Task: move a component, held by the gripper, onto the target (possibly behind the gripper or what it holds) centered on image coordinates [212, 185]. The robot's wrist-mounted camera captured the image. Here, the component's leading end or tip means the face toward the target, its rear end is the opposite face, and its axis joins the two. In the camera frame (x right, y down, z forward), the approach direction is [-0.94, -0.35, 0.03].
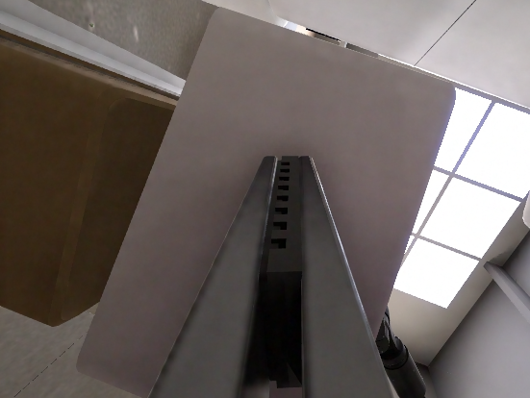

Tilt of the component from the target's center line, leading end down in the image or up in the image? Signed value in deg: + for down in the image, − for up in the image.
1
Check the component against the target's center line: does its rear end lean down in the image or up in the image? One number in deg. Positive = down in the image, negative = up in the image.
-1
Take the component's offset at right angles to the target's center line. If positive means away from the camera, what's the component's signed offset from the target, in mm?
+15.8 mm
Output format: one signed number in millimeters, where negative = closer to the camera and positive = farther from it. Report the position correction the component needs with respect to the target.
-15.8
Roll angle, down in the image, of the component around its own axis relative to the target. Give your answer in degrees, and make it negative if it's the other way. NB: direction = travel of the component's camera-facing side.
-12
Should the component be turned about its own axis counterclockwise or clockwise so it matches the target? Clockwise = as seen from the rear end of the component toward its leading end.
counterclockwise
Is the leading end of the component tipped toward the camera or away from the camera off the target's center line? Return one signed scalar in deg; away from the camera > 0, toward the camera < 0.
1
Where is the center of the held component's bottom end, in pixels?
(246, 196)
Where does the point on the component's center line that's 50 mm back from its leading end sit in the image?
(313, 221)
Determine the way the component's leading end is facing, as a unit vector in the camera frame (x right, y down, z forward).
[-0.94, -0.34, 0.04]
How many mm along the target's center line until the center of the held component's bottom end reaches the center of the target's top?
19.5 mm
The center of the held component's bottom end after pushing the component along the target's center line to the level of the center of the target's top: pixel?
(220, 187)
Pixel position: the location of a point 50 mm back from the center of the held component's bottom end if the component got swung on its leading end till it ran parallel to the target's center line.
(312, 222)
